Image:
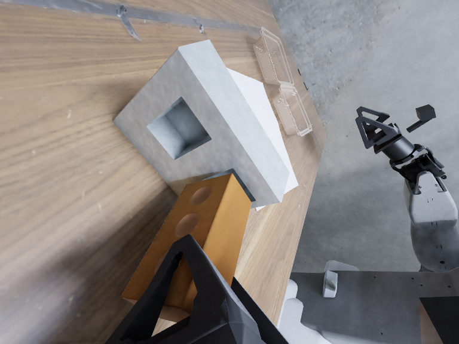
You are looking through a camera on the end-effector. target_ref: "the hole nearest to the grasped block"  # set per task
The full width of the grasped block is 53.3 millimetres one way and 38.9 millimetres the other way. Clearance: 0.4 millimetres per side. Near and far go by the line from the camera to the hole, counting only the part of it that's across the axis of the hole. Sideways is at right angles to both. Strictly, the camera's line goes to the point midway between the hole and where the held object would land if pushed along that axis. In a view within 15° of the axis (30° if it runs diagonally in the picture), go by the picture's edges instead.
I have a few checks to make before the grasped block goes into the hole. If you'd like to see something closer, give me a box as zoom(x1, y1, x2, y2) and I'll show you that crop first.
zoom(50, 64, 330, 344)
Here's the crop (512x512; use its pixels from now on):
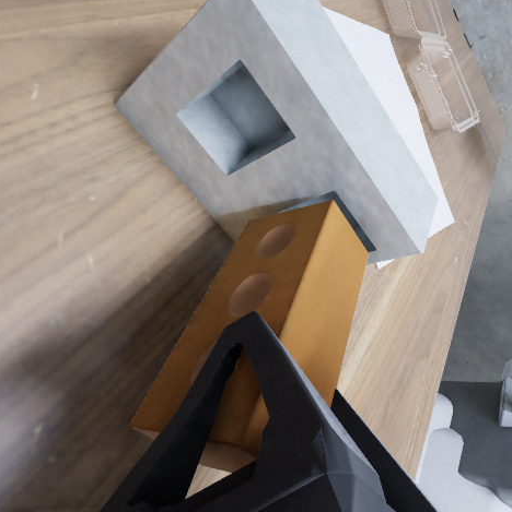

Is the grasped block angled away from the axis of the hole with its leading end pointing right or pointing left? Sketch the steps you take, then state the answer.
Leading end at (308, 235)
50 mm back along its center line: (272, 323)
If it were straight, that would be at (258, 314)
The difference has a component of 16.7 px right
At about 2.39 px/mm, that's 16.7 / 2.39 = 7.0 mm
Its back end leans asin(7.0 / 50) = 8° that way, so its leading end points left
=> Left

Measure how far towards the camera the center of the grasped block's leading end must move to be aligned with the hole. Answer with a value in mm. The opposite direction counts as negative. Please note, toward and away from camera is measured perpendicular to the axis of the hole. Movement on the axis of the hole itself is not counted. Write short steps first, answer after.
Leading end at (308, 235), hole at (316, 233)
Gap along the axis ≈ 6.8 mm
Pushed straight in, it lands at (313, 227)
Its miss has a component of 3.3 px closer to the camera
Scale that way ≈ 1.23 px/mm
Offset = 3.3 / 1.23 = 2.7 mm
=> -2.7

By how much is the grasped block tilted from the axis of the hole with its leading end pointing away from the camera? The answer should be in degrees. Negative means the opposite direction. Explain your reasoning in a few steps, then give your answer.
Leading end at (308, 235)
50 mm back along its center line: (272, 323)
If it were straight, that would be at (258, 314)
The difference has a component of 1.4 px farther from the camera
At about 1.11 px/mm, that's 1.4 / 1.11 = 1.3 mm
Its back end leans asin(1.3 / 50) = 1° that way, so its leading end points closer to the camera
=> -1

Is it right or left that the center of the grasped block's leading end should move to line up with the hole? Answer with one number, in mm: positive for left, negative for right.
-3.2

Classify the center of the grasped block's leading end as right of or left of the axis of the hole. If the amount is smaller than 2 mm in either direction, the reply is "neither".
Left

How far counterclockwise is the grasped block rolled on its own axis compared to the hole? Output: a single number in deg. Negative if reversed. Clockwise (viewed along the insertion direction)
-8

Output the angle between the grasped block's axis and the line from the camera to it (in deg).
52

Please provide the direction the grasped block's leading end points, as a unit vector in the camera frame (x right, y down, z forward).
[0.26, -0.67, 0.70]

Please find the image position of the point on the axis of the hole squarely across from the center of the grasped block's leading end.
(311, 242)

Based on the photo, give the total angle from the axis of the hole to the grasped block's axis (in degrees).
8
